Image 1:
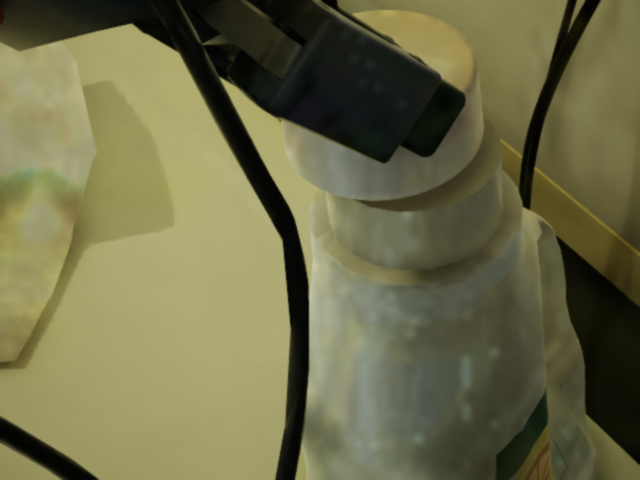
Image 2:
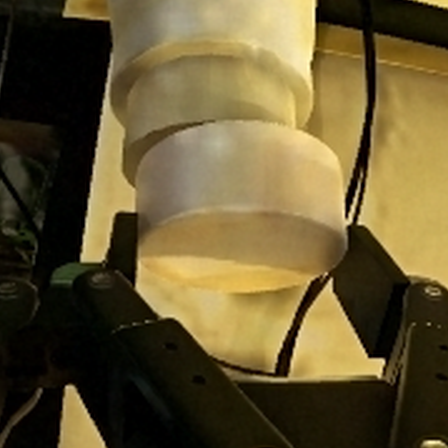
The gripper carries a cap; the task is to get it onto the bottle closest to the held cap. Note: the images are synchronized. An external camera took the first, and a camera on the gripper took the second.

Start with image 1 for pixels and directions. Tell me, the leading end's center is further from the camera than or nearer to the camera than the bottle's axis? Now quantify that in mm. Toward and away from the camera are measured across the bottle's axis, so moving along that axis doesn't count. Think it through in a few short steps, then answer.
Image 1: leading end at (383,135), bottle at (411,151)
Image 2: leading end at (238,177), bottle at (210,172)
Let g be the gap along the axis, d the offset away from image 1's camera, and s the offset to the right in image 1
s ≈ -8.1 mm
In image 1 it looks 5.2 mm out along the axis: 0.76 g + 0.65 d + 0.01 s = 5.2
In image 2 it looks 8.6 mm across the axis (right is positive): 0.74 d - 0.67 s = 8.6
Solving: g = 3.3 mm, d = 4.3 mm
=> further, 4.3 mm
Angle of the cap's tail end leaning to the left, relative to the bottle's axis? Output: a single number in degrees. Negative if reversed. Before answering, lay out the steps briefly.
Leading end at (383,135)
10 mm back along its center line: (381,110)
If it were straight, that would be at (381,110)
The difference has a component of 0.8 px to the left
At about 3.28 px/mm, that's 0.8 / 3.28 = 0.2 mm
Its tail end leans asin(0.2 / 10) = 1° that way, so its leading end points to the right
=> 1
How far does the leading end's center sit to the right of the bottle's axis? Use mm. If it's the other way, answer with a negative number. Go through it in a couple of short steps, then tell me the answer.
Leading end at (383,135), bottle at (411,151)
Gap along the axis ≈ 3.3 mm
Pushed straight on, it lands at (384,144)
Its miss has a component of 26.2 px to the left
Scale that way ≈ 3.24 px/mm
Offset = 26.2 / 3.24 = 8.1 mm
=> -8.1
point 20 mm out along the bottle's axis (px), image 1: (408,100)
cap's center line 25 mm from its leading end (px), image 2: (240,253)
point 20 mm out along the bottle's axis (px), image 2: (209,231)
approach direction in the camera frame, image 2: [0.05, -0.88, 0.47]
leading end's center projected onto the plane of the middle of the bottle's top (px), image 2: (238,167)
